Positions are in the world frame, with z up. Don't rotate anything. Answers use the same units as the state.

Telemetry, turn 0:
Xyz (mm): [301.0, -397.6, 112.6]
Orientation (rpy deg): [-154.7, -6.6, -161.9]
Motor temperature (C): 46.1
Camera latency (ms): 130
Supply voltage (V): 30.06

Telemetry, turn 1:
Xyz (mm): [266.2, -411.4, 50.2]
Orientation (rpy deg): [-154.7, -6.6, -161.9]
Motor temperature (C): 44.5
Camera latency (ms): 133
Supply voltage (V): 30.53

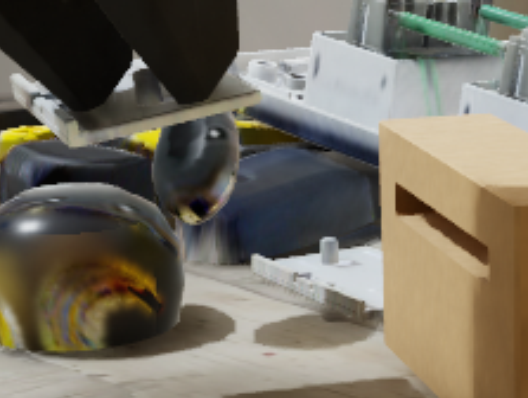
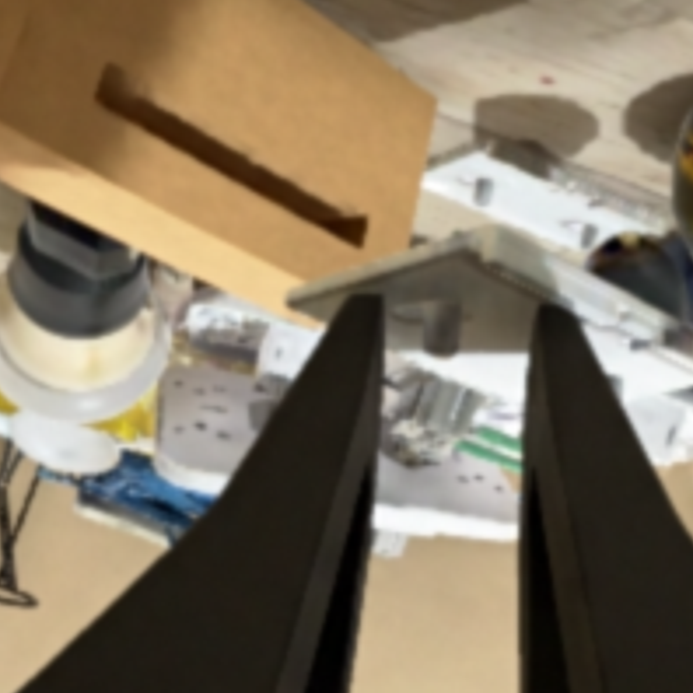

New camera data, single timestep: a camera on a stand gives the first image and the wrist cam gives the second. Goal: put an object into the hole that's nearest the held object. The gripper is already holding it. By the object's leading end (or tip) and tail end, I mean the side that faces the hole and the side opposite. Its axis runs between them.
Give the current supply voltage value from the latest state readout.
30.53 V
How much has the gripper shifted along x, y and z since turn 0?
[-34.8, -13.8, -62.4]
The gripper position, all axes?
[266.2, -411.4, 50.2]
